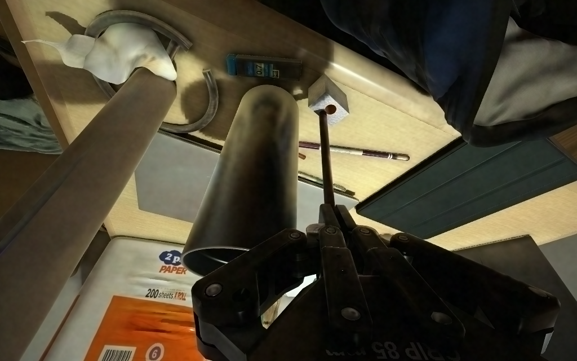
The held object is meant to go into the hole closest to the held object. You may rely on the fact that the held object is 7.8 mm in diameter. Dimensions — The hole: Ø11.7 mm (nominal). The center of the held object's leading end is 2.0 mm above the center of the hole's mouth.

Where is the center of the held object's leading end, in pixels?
(322, 113)

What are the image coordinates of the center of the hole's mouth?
(330, 109)

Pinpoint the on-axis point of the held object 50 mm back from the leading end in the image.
(325, 149)

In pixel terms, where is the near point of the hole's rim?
(330, 104)

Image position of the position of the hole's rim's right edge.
(336, 108)

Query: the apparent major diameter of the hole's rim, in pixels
12 px

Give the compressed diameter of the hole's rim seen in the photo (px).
10 px

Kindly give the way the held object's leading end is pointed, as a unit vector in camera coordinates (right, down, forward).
[0.04, -0.82, 0.57]

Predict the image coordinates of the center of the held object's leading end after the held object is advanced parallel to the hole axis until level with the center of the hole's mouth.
(322, 111)

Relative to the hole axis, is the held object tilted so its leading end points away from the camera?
no

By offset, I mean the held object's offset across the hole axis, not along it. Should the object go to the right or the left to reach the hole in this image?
The right

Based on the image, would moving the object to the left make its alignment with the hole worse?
Yes
